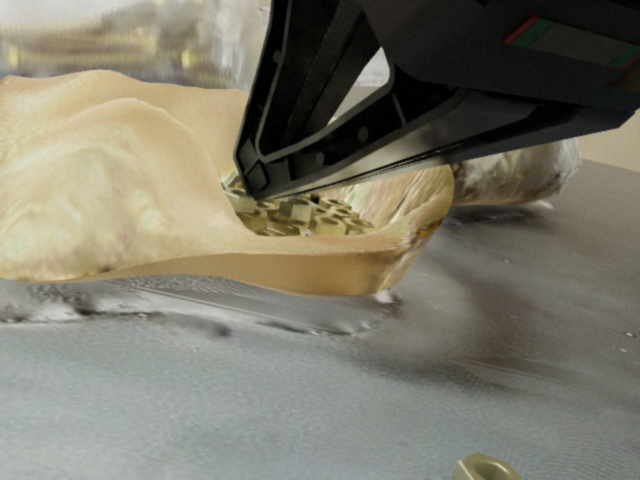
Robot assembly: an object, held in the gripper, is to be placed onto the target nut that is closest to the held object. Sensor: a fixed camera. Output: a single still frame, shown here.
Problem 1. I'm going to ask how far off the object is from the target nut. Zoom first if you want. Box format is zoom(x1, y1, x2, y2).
zoom(220, 130, 330, 240)
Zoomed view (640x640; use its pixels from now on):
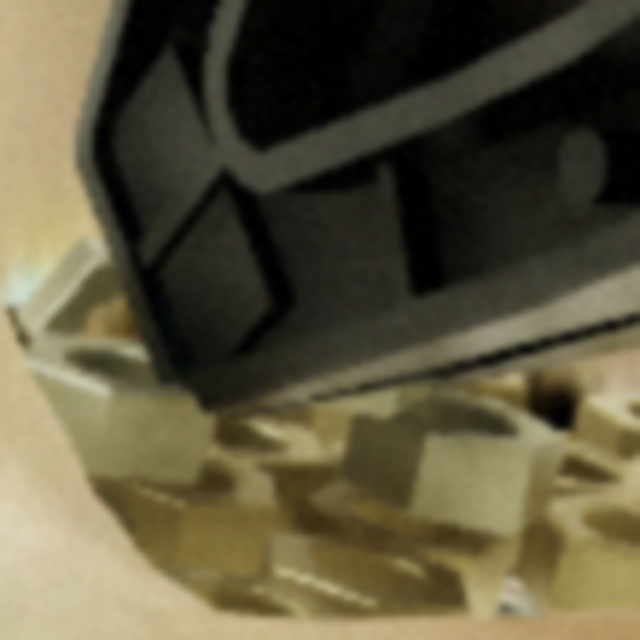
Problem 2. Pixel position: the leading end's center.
(322, 379)
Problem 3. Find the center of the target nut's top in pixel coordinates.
(370, 567)
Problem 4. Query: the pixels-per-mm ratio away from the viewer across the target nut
7.1
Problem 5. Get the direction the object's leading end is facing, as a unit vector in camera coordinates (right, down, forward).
[-0.25, 0.91, 0.33]
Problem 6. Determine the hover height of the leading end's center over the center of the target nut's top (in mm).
4.7
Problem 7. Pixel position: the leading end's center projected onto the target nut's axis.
(397, 454)
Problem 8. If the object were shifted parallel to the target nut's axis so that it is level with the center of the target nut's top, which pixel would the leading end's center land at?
(296, 487)
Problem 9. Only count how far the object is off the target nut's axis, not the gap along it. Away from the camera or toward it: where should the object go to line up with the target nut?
Toward it
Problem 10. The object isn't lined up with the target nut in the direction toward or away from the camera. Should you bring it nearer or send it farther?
Nearer
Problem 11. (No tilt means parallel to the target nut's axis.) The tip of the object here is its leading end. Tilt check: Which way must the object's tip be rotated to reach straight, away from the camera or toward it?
The tip must be rotated 3° toward the camera.
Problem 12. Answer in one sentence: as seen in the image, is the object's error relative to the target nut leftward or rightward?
Its error is leftward.
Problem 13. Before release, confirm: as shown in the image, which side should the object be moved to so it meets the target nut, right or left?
Right
